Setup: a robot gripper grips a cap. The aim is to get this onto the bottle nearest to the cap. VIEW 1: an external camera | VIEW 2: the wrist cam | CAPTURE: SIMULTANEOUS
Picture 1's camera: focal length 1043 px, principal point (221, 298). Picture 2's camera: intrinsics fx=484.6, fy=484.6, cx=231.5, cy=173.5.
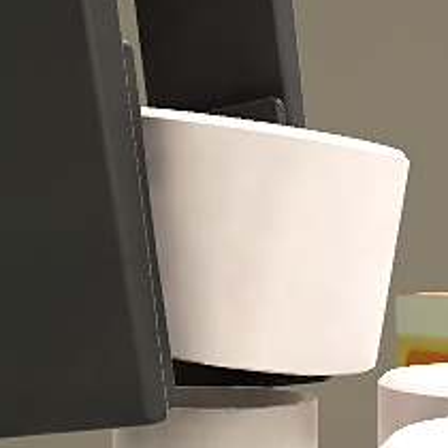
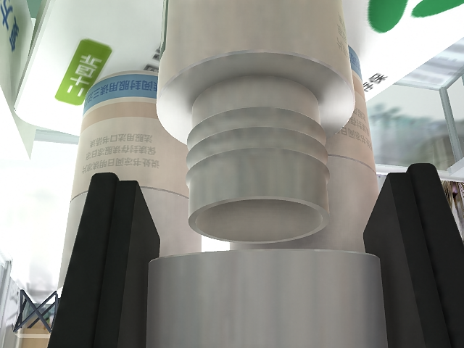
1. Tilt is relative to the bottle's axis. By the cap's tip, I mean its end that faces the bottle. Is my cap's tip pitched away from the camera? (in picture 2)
No.
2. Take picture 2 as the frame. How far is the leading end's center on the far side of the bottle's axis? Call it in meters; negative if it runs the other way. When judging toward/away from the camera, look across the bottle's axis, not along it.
0.000
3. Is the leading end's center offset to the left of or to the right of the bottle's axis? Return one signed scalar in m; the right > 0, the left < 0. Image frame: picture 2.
0.000
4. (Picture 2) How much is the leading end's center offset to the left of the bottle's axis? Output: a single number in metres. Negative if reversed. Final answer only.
0.000
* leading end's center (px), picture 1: (217, 339)
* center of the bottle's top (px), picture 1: (214, 396)
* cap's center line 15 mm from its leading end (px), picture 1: (235, 223)
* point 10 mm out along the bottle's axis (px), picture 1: (214, 318)
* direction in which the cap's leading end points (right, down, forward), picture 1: [-0.15, 0.98, 0.10]
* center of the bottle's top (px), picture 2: (258, 223)
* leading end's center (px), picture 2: (262, 261)
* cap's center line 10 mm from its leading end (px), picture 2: (264, 319)
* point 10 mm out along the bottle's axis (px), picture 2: (260, 276)
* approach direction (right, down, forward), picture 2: [-0.01, -0.90, 0.43]
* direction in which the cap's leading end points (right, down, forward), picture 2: [-0.01, -0.96, 0.26]
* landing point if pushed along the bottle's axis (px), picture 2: (261, 223)
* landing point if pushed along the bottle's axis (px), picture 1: (217, 396)
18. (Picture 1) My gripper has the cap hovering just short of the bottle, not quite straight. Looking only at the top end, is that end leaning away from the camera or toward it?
Toward the camera.
